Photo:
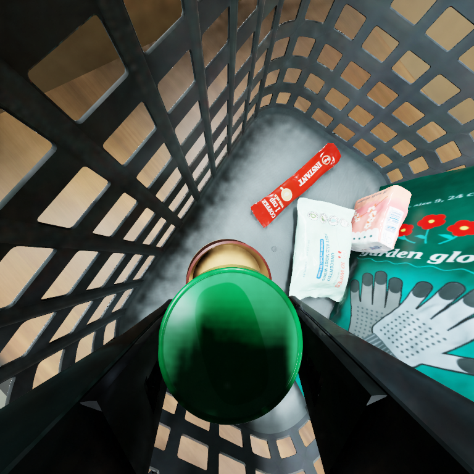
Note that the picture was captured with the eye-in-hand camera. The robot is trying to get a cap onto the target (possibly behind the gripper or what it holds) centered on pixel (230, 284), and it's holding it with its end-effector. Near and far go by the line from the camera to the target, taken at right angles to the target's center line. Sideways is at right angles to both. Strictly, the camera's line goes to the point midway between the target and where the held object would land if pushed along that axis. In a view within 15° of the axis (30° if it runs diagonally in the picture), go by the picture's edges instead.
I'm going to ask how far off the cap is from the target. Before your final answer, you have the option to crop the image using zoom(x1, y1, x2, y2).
zoom(120, 170, 410, 460)
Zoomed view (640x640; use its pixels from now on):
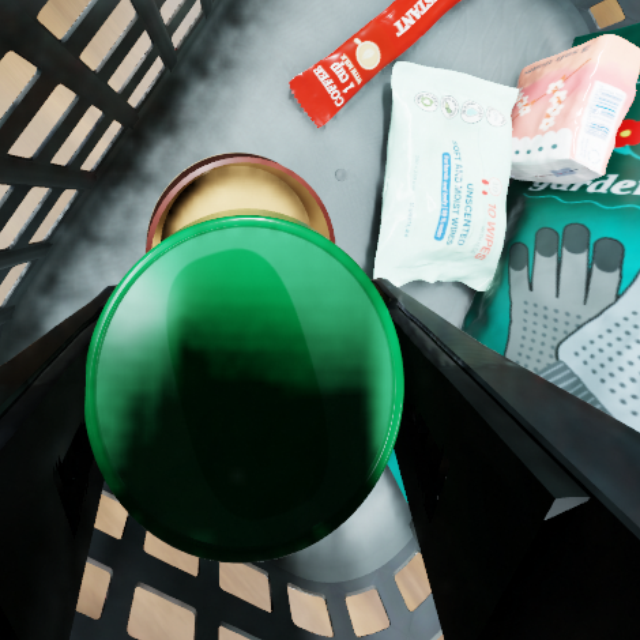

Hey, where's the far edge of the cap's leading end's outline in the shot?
(292, 466)

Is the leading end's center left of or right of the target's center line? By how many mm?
7.5 mm left

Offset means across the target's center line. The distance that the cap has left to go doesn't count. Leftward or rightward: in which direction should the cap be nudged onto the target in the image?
Rightward

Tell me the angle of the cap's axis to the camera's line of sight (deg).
22

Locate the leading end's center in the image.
(246, 335)

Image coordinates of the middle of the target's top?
(244, 252)

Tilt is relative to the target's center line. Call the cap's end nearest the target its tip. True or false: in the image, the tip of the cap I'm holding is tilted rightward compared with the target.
True

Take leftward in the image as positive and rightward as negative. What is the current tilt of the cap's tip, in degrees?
-6°

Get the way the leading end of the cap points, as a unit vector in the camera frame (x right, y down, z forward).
[-0.03, 0.13, 0.99]

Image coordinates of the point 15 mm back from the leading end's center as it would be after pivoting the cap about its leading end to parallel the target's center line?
(254, 366)

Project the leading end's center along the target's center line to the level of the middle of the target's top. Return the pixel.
(242, 319)

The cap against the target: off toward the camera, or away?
away

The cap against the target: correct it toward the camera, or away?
toward the camera

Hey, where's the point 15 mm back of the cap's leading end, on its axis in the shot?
(246, 365)

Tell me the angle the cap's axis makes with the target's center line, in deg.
7
